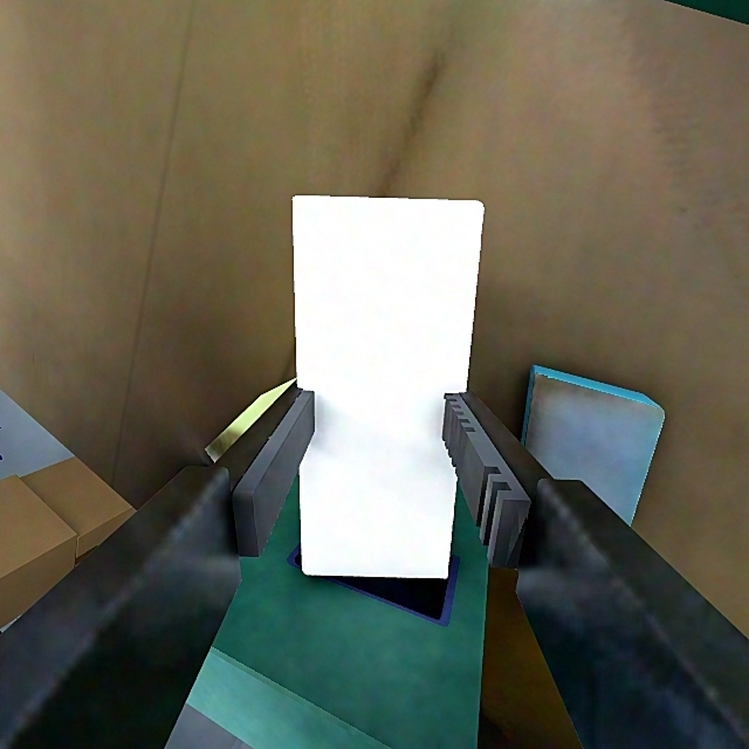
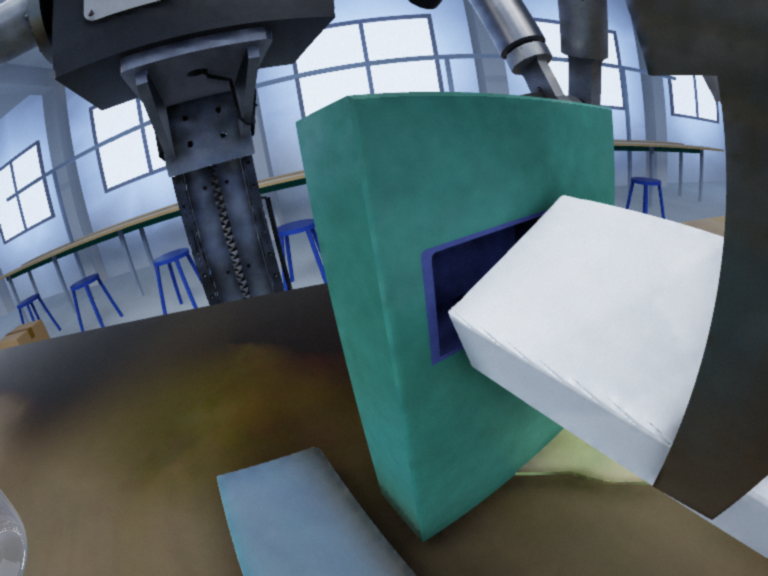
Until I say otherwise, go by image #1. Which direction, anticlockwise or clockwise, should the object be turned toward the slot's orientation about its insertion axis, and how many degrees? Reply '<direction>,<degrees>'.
clockwise,22
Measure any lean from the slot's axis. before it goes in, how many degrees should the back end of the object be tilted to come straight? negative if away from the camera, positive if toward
+4°
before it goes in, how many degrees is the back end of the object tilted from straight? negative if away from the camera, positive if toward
-4°
